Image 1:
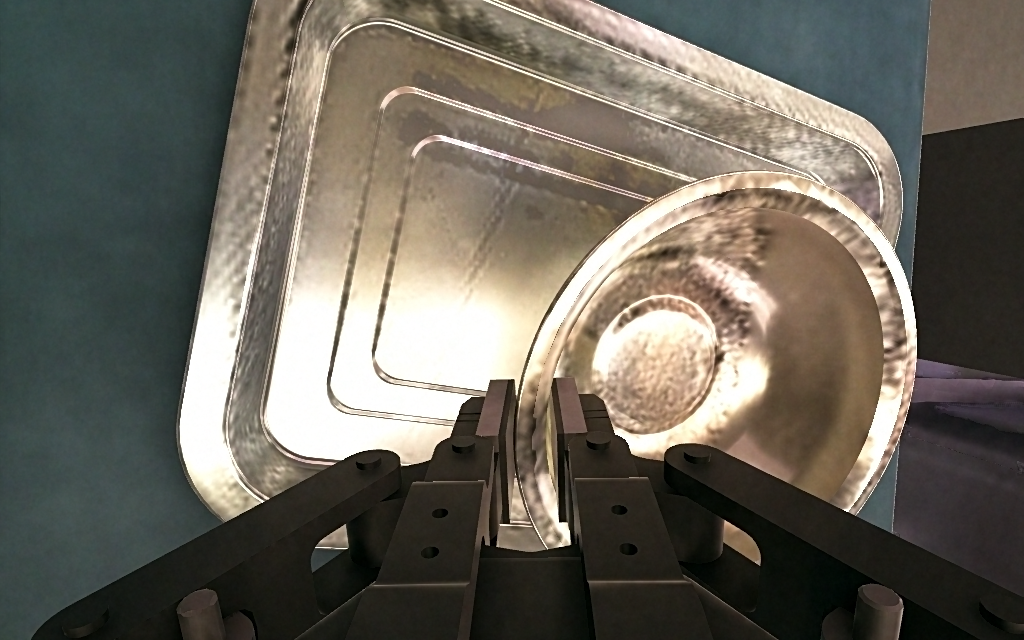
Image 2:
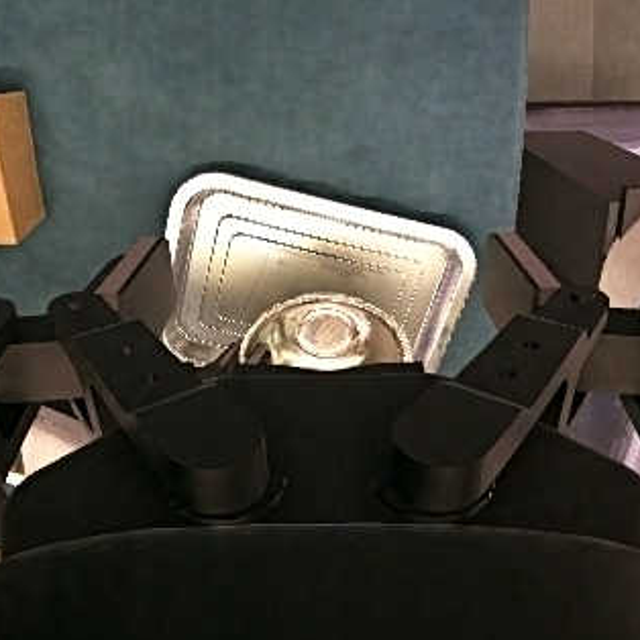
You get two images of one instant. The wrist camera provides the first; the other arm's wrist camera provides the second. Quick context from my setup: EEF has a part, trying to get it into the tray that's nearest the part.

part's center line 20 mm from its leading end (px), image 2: (326, 347)
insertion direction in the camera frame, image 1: [-0.33, -0.13, 0.93]
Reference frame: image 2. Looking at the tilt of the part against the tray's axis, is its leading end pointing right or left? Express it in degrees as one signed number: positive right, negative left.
3
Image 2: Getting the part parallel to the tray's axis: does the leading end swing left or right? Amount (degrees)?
3 deg left
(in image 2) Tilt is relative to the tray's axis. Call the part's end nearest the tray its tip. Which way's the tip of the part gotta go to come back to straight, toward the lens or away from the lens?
Away
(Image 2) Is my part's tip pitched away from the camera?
No.
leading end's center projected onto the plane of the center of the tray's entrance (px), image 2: (326, 330)
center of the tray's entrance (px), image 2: (308, 307)
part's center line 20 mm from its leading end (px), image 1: (689, 384)
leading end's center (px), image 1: (656, 365)
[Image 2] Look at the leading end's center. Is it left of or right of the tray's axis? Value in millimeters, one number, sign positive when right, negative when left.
14.3
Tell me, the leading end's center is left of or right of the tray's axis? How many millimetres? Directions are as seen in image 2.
14.3 mm right
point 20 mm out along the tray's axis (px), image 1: (646, 309)
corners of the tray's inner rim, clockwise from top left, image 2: (190, 180), (471, 249), (408, 405), (159, 351)
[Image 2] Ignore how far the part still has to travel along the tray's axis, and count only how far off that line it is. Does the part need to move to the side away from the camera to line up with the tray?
No
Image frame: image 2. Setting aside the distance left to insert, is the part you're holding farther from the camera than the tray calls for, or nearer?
Farther
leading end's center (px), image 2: (326, 332)
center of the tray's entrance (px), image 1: (614, 303)
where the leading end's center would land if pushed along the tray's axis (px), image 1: (650, 363)
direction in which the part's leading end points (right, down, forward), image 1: [-0.29, -0.22, 0.93]
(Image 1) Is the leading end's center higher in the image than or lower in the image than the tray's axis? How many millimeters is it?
16.7 mm lower
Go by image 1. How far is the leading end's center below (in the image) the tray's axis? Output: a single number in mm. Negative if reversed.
16.7
